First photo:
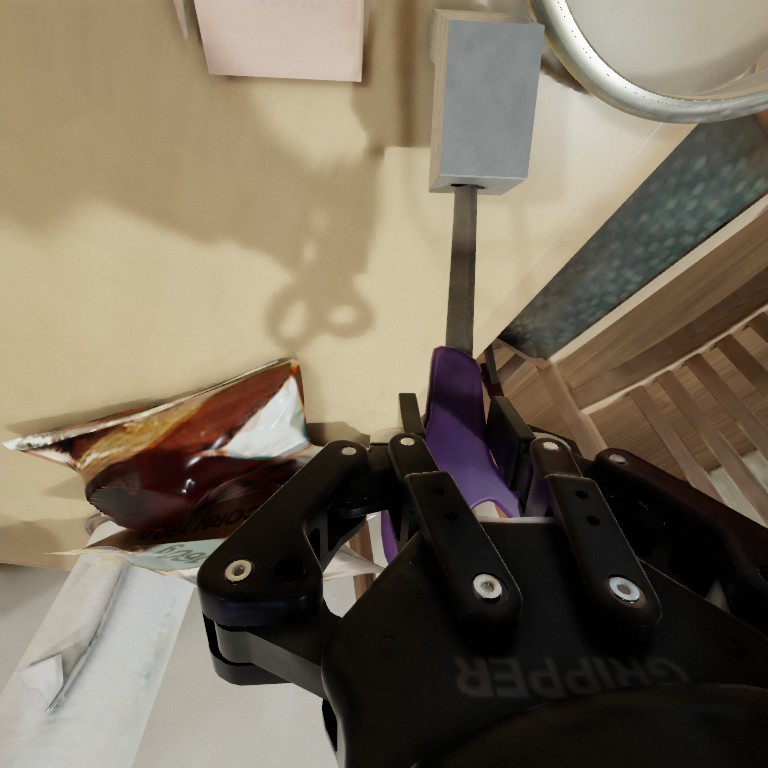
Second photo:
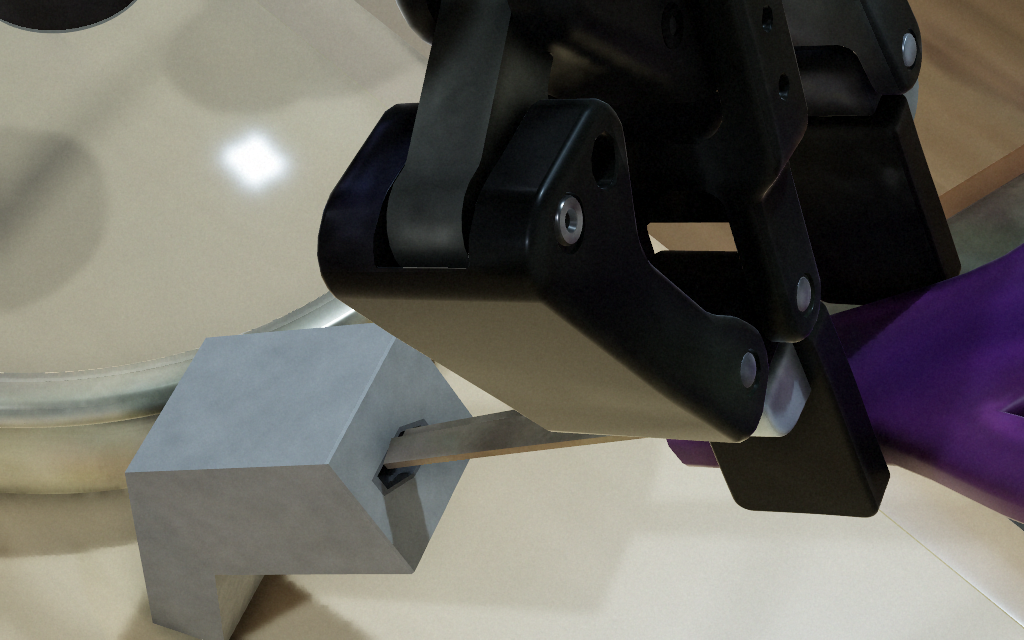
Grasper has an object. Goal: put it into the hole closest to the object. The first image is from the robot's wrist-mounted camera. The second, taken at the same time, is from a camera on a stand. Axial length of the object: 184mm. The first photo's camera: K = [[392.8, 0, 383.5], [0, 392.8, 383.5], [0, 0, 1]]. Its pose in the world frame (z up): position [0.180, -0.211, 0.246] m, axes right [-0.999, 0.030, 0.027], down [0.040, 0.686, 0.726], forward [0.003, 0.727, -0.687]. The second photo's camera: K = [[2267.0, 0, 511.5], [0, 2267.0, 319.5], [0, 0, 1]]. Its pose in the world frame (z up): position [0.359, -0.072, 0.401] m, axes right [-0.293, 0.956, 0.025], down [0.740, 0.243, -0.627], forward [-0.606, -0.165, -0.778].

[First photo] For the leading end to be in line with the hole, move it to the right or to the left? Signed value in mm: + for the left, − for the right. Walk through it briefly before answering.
Leading end at x=466, y=185, hole at x=467, y=186
Gap along the axis ≈ 0.5 mm
Pushed straight in, it lands at x=466, y=184
Its miss has a component of 1.6 px to the left
Scale that way ≈ 2.53 px/mm
Offset = 1.6 / 2.53 = 0.6 mm
Answer: -0.6

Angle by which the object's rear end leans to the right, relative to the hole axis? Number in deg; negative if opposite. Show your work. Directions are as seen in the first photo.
Leading end at x=466, y=185
50 mm back along its center line: x=461, y=313
If it were straight, that would be at x=456, y=312
The difference has a component of 5.3 px to the right
At about 2.39 px/mm, that's 5.3 / 2.39 = 2.2 mm
Its rear end leans asin(2.2 / 50) = 3° that way, so its leading end points to the left
Answer: 3

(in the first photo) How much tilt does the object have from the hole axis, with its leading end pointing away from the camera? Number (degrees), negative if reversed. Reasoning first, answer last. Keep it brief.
If it were straight, the object would be seen about 78° from end-on
It's seen about 73° from end-on
Its rear end leans 78 - 73 = 5° nearer to the camera, so its leading end points further from the camera
Answer: 5

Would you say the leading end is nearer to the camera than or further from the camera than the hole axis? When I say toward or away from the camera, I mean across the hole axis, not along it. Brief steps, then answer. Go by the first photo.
The first photo: leading end at x=466, y=185, hole at x=467, y=186
The second photo: leading end at x=393, y=449, hole at x=404, y=457
Let g be the gap along the axis, d the offset away from the first photo's camera, and s the offset to the right in the first photo
s ≈ -0.6 mm
In the first photo it looks -0.3 mm out along the axis: 0.98 g + 0.21 d = -0.3
In the second photo it looks -1.4 mm across the axis (down is positive): 0.49 d - 0.87 s = -1.4
Solving: g = 0.5 mm, d = -3.9 mm
Answer: nearer
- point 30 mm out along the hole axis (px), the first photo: x=461, y=263
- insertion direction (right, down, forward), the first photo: [0.03, -0.97, -0.26]
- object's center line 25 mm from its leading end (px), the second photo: x=503, y=432
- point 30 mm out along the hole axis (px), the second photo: x=544, y=451
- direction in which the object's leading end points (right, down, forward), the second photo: [-0.76, 0.15, 0.63]
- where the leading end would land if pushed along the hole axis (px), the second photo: x=390, y=449

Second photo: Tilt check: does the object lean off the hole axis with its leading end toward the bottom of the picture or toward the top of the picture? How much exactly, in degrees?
5 degrees down

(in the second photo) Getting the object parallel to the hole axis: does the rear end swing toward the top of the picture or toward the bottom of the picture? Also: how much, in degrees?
5 degrees down

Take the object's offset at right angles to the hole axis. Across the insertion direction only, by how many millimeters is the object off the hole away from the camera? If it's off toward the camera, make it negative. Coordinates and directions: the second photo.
-3.7 mm
